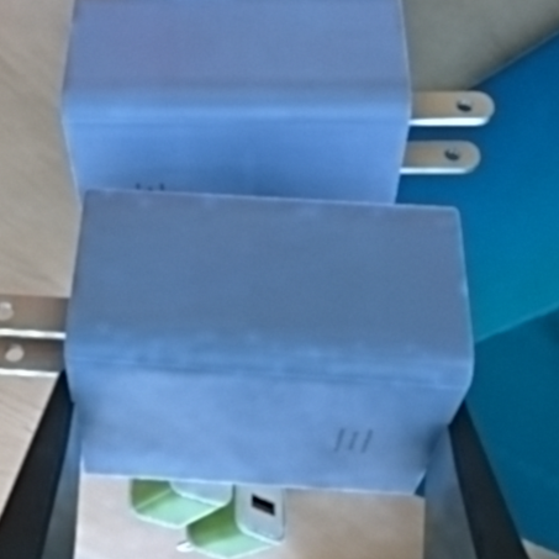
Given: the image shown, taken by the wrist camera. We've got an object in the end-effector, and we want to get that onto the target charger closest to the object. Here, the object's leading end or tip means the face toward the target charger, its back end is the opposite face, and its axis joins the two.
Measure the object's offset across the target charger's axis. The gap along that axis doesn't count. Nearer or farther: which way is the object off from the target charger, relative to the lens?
Farther
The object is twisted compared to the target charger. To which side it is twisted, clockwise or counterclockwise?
Clockwise
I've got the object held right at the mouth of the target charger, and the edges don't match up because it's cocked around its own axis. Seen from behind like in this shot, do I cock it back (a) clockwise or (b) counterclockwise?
b
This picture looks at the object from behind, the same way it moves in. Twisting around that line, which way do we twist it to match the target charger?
Counterclockwise.
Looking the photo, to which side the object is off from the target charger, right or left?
Right
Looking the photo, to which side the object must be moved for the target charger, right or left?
Left
